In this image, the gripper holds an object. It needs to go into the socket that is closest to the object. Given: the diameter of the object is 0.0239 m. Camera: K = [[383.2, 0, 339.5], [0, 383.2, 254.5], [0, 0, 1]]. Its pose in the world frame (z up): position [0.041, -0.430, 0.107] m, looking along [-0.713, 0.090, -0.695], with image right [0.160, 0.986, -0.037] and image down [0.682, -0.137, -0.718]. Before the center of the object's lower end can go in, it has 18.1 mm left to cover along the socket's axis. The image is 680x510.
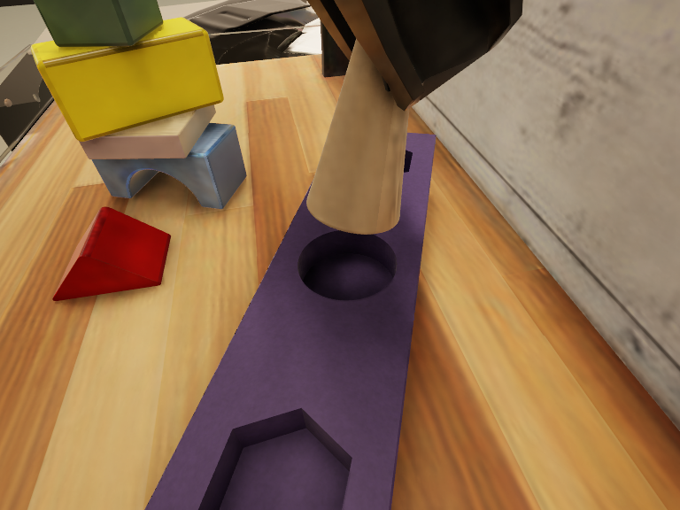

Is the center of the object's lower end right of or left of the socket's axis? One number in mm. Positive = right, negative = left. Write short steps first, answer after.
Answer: Leading end at (352, 210), socket at (347, 261)
Gap along the axis ≈ 18.1 mm
Pushed straight in, it lands at (353, 260)
Its miss has a component of 6.6 px right
Scale that way ≈ 3.47 px/mm
Offset = 6.6 / 3.47 = 1.9 mm
So: 1.9
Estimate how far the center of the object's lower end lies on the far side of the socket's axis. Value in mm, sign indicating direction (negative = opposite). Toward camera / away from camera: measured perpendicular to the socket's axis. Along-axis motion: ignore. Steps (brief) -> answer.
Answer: Leading end at (352, 210), socket at (347, 261)
Gap along the axis ≈ 18.1 mm
Pushed straight in, it lands at (353, 260)
Its miss has a component of 1.0 px farther from the camera
Scale that way ≈ 2.46 px/mm
Offset = 1.0 / 2.46 = 0.4 mm
So: 0.4
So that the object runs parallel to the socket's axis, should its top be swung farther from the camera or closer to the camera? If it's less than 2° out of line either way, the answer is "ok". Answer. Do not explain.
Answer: closer
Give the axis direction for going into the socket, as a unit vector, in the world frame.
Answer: [0.00, 0.00, -1.00]
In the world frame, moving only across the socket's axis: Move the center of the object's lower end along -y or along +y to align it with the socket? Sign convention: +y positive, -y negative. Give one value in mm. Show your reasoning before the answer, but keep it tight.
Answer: Move right ≈ -1.9 mm, along [0.16, 0.99, 0.00]
Move farther from the camera ≈ -0.4 mm, along [-0.99, 0.16, 0.00]
y: -1.9 × 0.99 + -0.4 × 0.16 = -1.9 mm
So: -1.9
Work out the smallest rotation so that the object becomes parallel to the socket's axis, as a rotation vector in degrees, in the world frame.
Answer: [12, 7, 0]
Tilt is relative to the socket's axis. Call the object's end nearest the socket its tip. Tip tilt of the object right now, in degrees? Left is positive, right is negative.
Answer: +11°
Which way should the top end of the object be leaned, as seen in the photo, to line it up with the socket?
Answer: Left
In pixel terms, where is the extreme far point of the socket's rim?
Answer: (346, 229)
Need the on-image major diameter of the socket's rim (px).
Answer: 99
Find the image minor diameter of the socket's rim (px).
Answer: 70
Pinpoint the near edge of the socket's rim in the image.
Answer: (347, 300)
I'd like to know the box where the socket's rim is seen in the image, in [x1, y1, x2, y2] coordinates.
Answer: [297, 229, 396, 300]
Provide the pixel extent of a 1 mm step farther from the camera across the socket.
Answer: 2.5
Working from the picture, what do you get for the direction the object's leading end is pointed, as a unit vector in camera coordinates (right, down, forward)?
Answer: [-0.16, 0.81, 0.56]
